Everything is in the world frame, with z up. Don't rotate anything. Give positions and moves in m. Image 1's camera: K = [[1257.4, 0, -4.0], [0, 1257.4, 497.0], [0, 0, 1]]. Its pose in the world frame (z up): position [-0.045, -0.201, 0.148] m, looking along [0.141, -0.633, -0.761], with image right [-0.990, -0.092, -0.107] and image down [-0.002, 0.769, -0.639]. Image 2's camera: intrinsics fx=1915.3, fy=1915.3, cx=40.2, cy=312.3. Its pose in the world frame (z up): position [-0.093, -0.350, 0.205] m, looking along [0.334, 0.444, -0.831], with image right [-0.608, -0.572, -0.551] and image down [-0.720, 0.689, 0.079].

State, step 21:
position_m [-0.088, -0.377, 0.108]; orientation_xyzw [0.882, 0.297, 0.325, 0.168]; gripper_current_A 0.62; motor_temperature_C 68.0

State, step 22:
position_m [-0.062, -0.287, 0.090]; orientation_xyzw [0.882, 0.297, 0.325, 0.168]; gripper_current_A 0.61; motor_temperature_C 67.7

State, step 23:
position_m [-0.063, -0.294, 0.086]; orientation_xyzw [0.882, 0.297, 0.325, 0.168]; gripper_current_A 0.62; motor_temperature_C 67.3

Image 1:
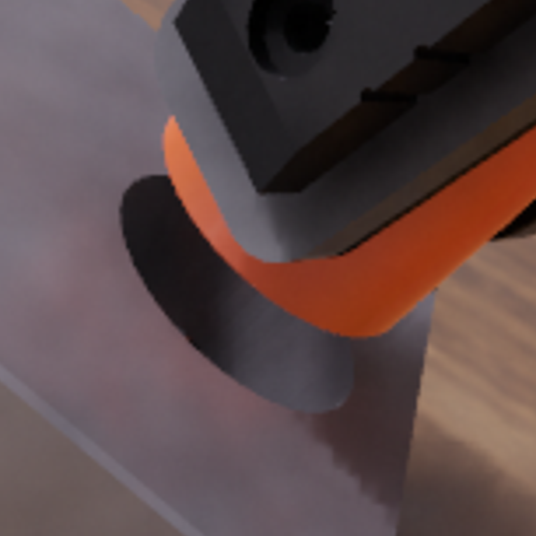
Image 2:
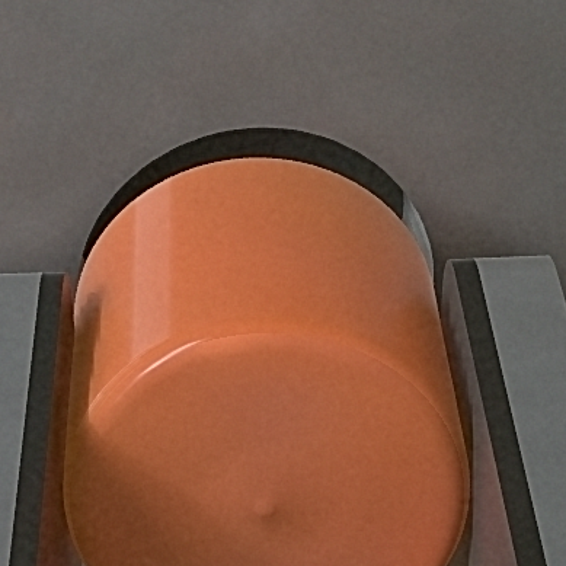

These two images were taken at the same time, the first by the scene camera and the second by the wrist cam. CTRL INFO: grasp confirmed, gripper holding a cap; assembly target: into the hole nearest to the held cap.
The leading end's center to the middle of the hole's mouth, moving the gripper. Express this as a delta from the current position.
[0.004, 0.001, -0.007]
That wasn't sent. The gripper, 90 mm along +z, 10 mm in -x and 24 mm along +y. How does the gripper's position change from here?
[-0.010, 0.024, 0.090]
